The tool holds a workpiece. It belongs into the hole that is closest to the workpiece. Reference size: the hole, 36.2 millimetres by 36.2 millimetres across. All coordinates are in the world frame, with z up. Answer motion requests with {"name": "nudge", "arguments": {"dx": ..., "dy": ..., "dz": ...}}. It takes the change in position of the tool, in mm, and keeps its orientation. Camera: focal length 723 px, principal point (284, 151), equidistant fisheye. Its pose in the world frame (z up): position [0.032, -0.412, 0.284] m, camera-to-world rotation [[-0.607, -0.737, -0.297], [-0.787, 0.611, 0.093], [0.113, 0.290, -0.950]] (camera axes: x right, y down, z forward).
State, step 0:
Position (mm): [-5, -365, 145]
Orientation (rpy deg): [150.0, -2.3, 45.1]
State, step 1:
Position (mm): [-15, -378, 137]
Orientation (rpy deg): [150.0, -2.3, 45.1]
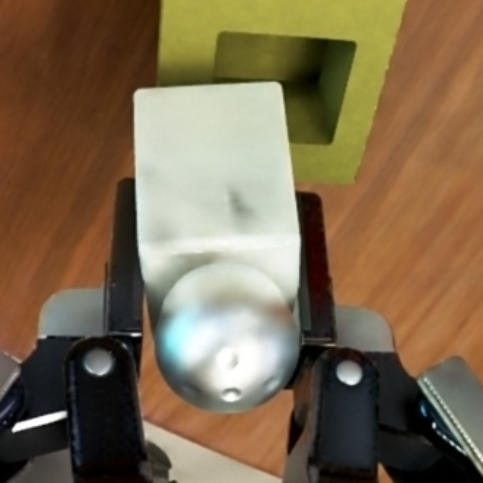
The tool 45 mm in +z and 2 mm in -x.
{"name": "nudge", "arguments": {"dx": -2, "dy": 0, "dz": 45}}
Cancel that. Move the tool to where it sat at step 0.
{"name": "nudge", "arguments": {"dx": 10, "dy": 13, "dz": 8}}
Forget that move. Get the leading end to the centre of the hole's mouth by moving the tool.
{"name": "nudge", "arguments": {"dx": -3, "dy": -21, "dz": -15}}
